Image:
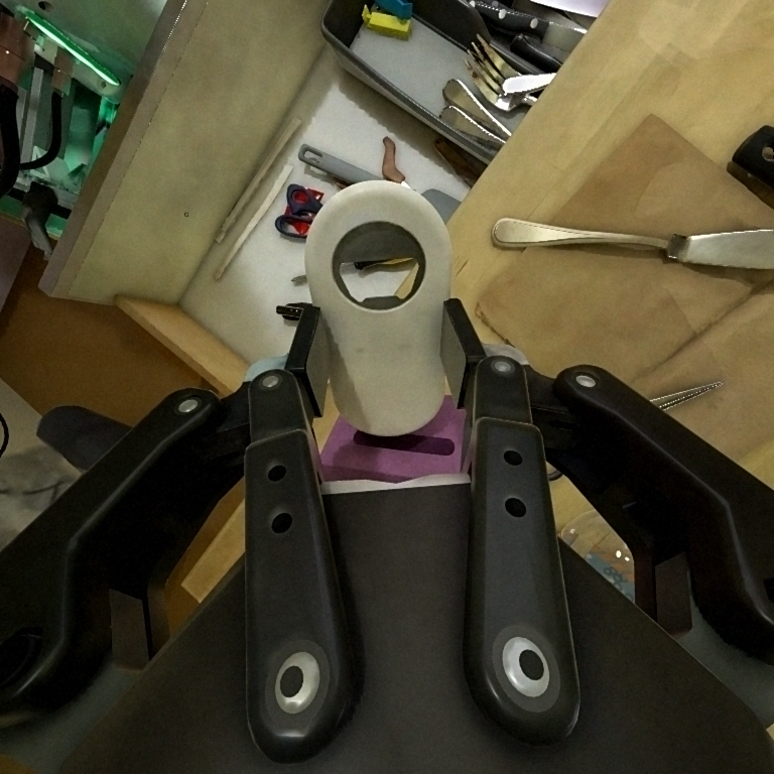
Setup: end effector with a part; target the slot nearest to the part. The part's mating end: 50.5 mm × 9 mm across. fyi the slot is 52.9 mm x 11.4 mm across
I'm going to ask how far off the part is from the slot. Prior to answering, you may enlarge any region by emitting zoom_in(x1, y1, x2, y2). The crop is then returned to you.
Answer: zoom_in(210, 130, 590, 510)
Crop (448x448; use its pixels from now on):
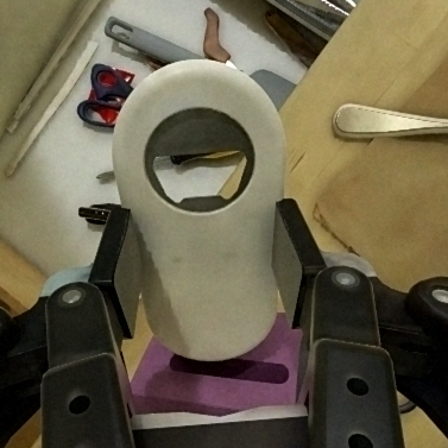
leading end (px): x=214, y=357
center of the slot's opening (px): x=227, y=367
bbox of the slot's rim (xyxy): [169, 353, 289, 383]
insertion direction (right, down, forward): [0.08, 0.78, 0.62]
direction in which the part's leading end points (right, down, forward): [0.07, 0.80, 0.59]
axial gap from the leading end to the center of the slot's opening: 6.7 mm
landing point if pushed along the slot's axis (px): x=215, y=368
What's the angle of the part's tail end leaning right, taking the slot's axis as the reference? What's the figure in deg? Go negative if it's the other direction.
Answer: 0.6
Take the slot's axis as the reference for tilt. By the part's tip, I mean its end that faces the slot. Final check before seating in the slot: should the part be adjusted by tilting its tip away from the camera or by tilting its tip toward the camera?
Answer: It should be adjusted by tilting its tip 2.0° away from the camera.
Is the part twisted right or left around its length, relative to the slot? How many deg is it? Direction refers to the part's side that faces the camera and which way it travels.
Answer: right, 13.9°
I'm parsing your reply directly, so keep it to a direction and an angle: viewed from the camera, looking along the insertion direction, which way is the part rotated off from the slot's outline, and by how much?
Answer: counterclockwise 13.9°
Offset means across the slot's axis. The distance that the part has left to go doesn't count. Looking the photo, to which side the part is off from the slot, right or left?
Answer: Left
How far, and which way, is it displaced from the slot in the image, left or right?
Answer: 5.0 mm left
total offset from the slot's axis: 5.0 mm
